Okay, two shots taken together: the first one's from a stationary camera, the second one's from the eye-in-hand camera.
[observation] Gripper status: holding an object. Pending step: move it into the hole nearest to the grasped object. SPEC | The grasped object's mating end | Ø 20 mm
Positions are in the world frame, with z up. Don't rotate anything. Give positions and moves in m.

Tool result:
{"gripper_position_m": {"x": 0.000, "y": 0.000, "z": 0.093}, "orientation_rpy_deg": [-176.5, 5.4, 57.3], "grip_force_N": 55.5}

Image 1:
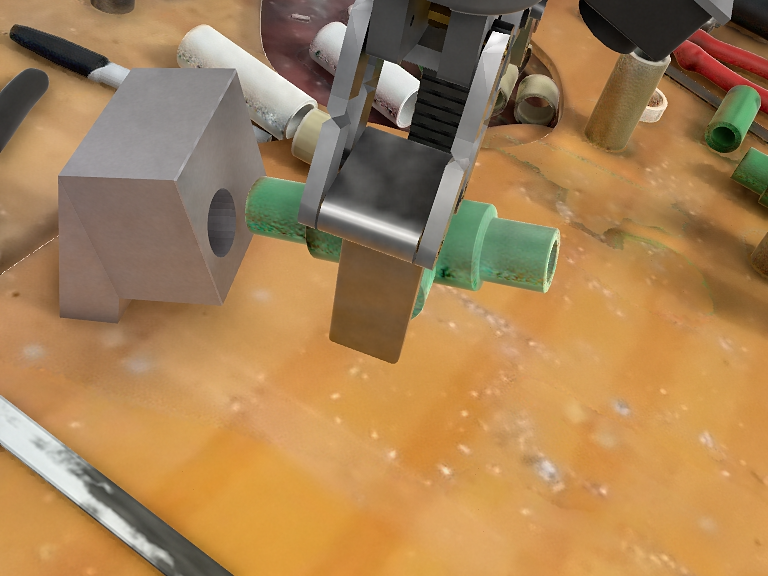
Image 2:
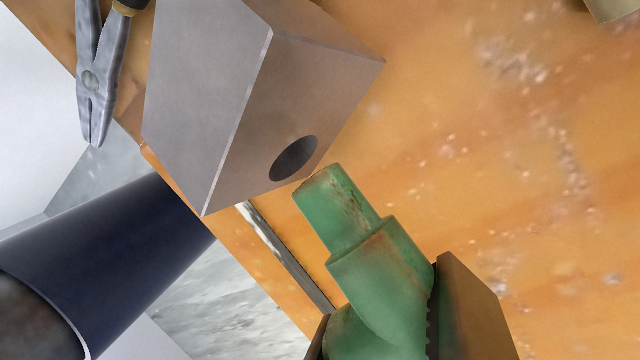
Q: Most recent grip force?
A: 55.5 N
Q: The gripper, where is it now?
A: {"x": 0.000, "y": 0.000, "z": 0.093}
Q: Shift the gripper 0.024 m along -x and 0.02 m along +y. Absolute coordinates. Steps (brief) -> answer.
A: Now at {"x": 0.000, "y": 0.000, "z": 0.093}
Move by {"x": -0.024, "y": 0.020, "z": 0.000}
x: 0.000 - 0.024 = -0.024
y: 0.000 + 0.020 = 0.020
z: 0.093 + 0.000 = 0.093
So: {"x": -0.024, "y": 0.020, "z": 0.093}
